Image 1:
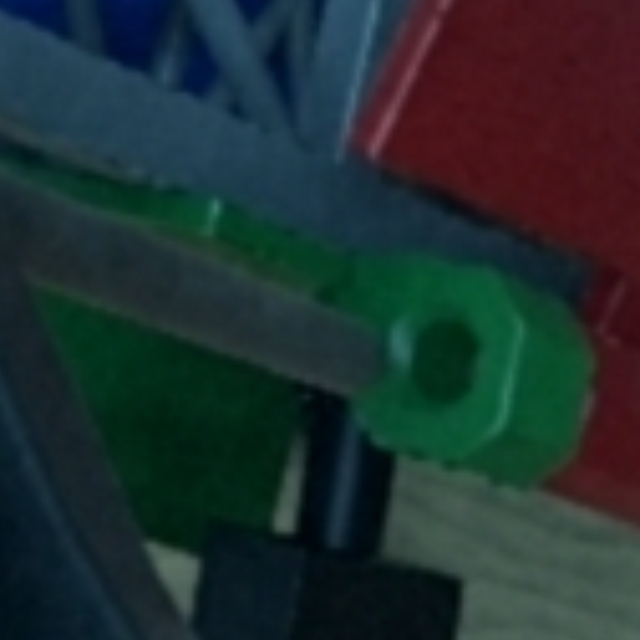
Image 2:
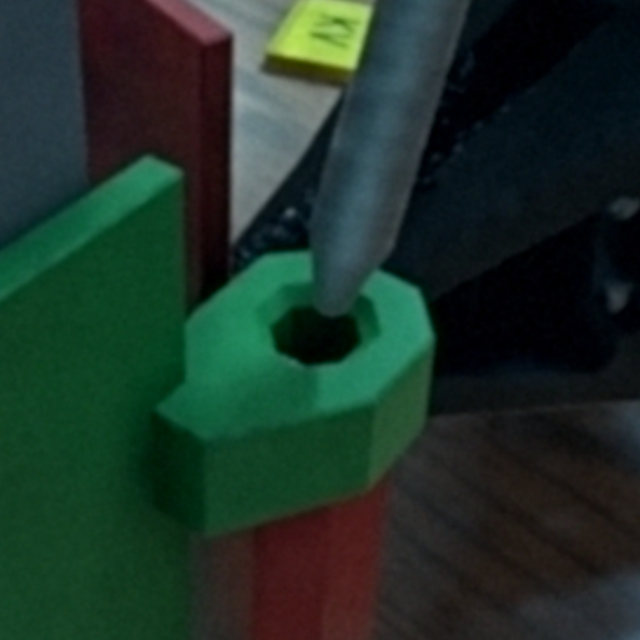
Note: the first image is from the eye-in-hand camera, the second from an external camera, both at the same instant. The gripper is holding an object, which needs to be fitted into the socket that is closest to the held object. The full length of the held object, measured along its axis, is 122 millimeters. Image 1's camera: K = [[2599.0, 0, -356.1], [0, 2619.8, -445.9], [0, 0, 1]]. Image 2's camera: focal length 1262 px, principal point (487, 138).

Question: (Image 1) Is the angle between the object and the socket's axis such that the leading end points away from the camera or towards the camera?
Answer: Away

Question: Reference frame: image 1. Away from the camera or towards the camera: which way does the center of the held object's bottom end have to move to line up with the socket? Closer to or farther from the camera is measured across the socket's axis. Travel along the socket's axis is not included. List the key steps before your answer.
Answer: Image 1: leading end at (376, 367), socket at (432, 356)
Image 2: leading end at (328, 310), socket at (316, 322)
Let g be the gap along the axis, d the offset away from image 1's camera, and s the offset downward in image 1
s ≈ 2.5 mm
In image 1 it looks 3.9 mm out along the axis: 0.64 g + 0.77 d - 0.01 s = 3.9
In image 2 it looks 0.9 mm out along the axis: 0.74 g - 0.51 d - 0.44 s = 0.9
Solving: g = 4.0 mm, d = 1.8 mm
Final answer: Towards

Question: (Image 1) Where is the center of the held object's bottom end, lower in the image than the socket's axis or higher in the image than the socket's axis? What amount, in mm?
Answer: 2.5 mm lower
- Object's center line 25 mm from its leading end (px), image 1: (251, 319)
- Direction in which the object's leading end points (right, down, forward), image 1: [0.58, 0.37, 0.72]
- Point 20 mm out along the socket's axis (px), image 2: (329, 97)
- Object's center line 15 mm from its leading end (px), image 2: (385, 118)
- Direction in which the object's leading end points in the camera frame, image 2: [-0.30, 0.91, 0.30]
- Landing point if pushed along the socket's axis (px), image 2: (325, 350)
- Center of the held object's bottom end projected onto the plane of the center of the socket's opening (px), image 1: (407, 380)

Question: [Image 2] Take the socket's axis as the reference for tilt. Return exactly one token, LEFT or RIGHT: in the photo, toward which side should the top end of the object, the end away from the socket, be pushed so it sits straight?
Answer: LEFT

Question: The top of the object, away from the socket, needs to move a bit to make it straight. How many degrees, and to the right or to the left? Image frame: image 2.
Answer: 12° to the left

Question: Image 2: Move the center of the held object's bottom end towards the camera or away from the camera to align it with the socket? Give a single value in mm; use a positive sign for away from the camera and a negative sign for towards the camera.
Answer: 3.0
